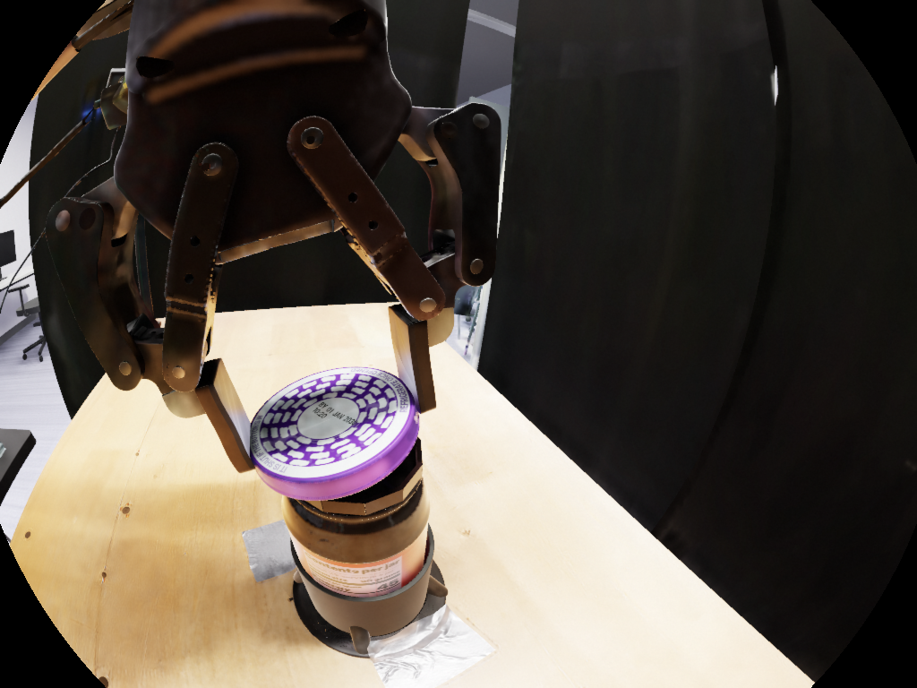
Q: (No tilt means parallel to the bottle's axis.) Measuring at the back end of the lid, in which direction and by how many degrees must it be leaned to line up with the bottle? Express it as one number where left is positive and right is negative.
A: -12°

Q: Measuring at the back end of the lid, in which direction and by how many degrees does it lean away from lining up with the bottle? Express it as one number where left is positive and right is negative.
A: +12°

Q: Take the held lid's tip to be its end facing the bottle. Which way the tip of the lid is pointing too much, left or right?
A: It points too much to the right.

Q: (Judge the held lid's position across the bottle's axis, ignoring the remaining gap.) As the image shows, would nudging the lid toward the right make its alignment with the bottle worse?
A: No

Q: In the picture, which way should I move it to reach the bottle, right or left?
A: right

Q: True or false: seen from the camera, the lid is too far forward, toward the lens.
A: True

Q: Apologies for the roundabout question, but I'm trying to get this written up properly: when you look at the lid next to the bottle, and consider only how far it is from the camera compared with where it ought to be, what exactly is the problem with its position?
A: It's too close to the camera

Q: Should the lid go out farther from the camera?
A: Yes
